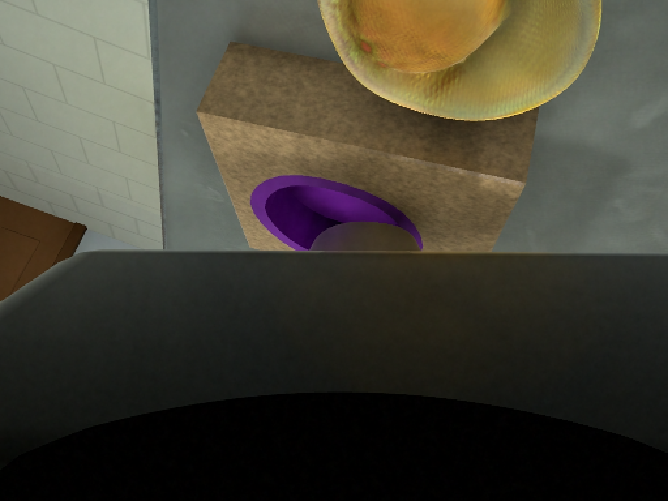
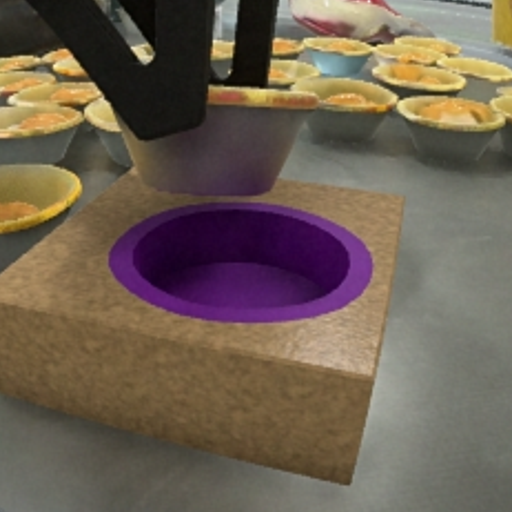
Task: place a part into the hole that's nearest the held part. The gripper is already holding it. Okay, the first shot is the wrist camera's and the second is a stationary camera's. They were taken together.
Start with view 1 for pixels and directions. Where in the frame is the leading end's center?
(364, 244)

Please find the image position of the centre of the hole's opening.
(334, 228)

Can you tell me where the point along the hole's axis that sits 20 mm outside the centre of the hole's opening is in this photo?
(316, 282)

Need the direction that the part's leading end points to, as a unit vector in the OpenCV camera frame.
[0.02, -0.89, 0.46]

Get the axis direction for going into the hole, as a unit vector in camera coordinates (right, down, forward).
[0.28, -0.87, 0.40]

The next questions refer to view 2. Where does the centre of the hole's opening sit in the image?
(241, 252)

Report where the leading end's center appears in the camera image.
(206, 188)

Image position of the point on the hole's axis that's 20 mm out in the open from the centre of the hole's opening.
(243, 168)

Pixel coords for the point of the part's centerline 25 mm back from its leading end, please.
(210, 84)

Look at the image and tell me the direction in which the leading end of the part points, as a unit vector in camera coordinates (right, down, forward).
[-0.02, 0.97, 0.24]

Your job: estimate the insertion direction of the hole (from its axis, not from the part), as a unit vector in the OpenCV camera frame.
[0.08, 0.88, 0.47]

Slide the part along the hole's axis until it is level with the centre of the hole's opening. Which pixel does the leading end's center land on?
(206, 223)

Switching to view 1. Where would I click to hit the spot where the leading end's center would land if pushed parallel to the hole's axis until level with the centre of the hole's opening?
(371, 219)

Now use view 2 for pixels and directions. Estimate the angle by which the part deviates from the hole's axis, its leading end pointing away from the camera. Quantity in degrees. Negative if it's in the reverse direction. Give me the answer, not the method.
-15

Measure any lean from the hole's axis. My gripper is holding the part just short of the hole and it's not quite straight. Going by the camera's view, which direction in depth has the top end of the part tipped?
Away from the camera

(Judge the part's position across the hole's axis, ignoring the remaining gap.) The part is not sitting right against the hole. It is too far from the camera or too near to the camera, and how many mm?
Too far from the camera, by 15.7 mm.

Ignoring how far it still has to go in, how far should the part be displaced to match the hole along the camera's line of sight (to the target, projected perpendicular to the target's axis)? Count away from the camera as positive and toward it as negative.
-15.7 mm

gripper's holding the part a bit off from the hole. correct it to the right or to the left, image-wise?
to the right

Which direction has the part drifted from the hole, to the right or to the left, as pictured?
It has drifted to the left.
